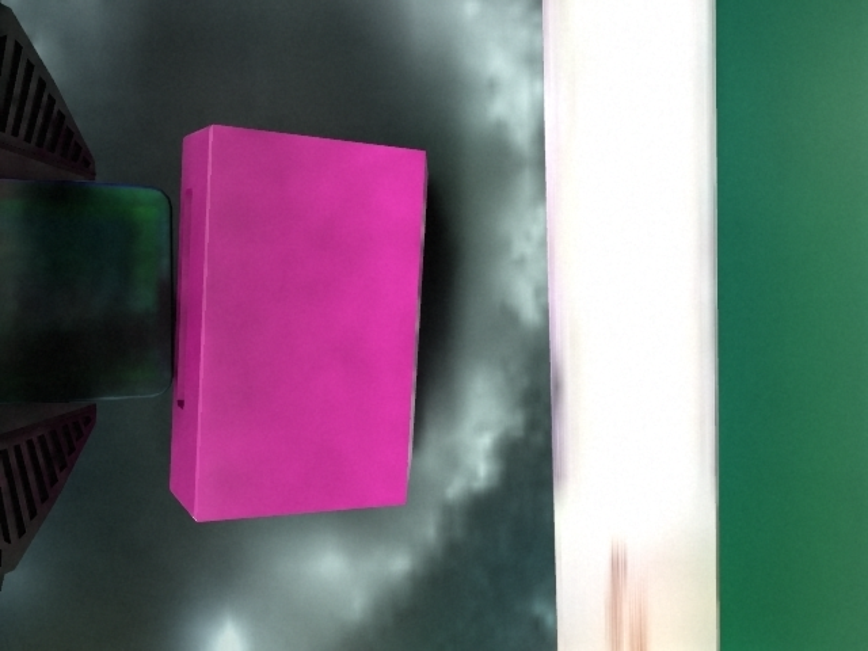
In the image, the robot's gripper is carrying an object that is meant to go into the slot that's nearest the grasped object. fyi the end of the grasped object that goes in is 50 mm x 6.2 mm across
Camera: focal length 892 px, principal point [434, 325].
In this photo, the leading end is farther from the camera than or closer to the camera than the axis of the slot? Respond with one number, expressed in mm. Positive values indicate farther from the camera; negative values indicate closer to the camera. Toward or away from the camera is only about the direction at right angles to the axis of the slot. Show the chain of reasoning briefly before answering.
Leading end at [170, 292], slot at [184, 299]
Gap along the axis ≈ 1.3 mm
Pushed straight in, it lands at [176, 292]
Its miss has a component of 8.3 px farther from the camera
Scale that way ≈ 0.94 px/mm
Offset = 8.3 / 0.94 = 8.8 mm
Final answer: 8.8

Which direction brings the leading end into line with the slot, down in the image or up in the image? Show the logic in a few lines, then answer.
Leading end at [170, 292], slot at [184, 299]
Gap along the axis ≈ 1.3 mm
Pushed straight in, it lands at [176, 292]
Its miss has a component of 6.2 px up in the image
Scale that way ≈ 4.21 px/mm
Offset = 6.2 / 4.21 = 1.5 mm
Final answer: down

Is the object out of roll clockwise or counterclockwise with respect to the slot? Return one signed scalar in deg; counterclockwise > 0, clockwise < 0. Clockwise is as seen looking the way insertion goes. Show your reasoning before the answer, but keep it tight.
Across its leading end, its midline runs from [169, 195] to [171, 388]
Matched to the slot, that would run from [171, 194] to [170, 387]
So it's rolled about 3° counterclockwise
Final answer: 3

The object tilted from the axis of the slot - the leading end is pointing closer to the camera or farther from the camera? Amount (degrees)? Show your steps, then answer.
If it were straight, the object would be seen about 78° from end-on
It's seen about 77° from end-on
Its tail end leans 78 - 77 = 1° closer to the camera, so its leading end points farther from the camera
Final answer: 1 deg farther

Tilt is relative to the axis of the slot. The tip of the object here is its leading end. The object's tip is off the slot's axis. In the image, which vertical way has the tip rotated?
Up

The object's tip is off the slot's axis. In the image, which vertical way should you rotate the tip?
Down

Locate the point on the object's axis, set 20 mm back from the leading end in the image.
[82, 291]

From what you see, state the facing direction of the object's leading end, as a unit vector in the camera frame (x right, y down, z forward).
[0.87, -0.01, 0.49]

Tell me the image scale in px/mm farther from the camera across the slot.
1.0
